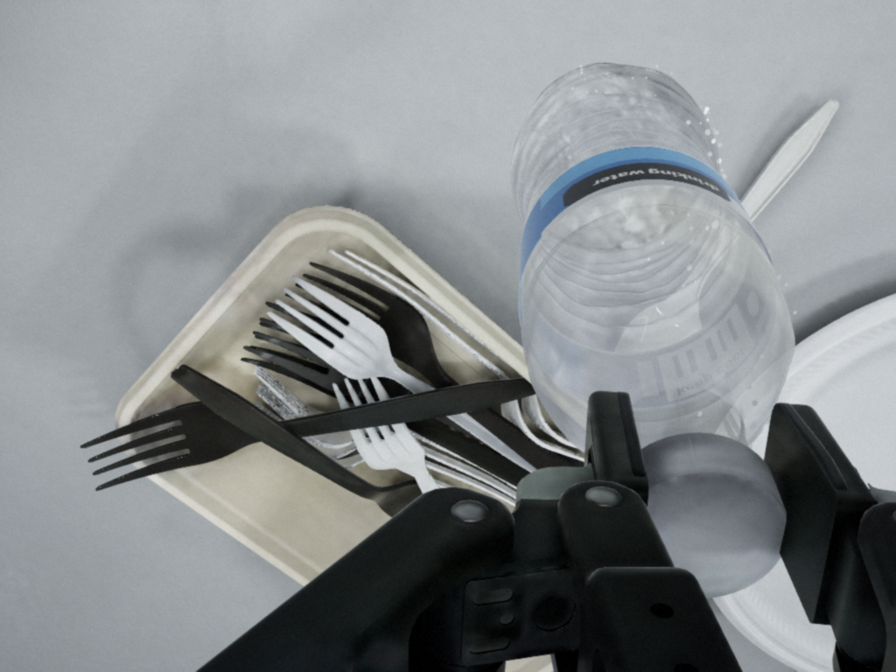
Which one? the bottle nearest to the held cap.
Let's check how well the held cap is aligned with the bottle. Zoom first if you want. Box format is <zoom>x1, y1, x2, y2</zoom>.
<zoom>550, 310, 820, 580</zoom>
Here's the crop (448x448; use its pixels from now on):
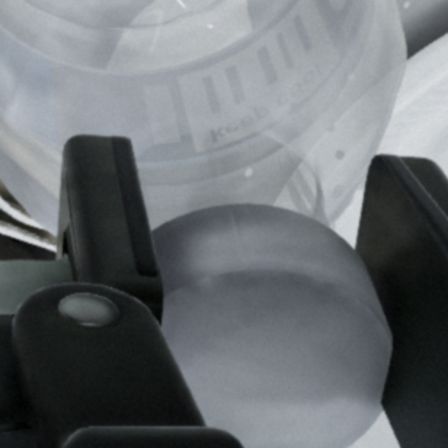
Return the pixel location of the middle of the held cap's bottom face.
[233, 307]
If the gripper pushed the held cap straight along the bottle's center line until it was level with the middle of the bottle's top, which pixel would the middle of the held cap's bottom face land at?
[232, 301]
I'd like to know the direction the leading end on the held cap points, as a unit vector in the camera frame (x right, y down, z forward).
[0.08, -0.49, 0.87]
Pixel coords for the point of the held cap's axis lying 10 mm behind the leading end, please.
[248, 368]
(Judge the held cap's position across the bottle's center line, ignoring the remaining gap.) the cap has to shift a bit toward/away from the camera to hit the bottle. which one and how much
toward, 5.2 mm
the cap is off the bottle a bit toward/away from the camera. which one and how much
away, 5.2 mm
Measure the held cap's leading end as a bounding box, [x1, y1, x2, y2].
[99, 199, 372, 406]
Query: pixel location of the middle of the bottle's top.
[223, 265]
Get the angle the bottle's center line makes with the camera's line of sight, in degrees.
38
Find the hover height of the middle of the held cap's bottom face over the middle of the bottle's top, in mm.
1.0
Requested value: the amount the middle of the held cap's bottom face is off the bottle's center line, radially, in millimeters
5.2
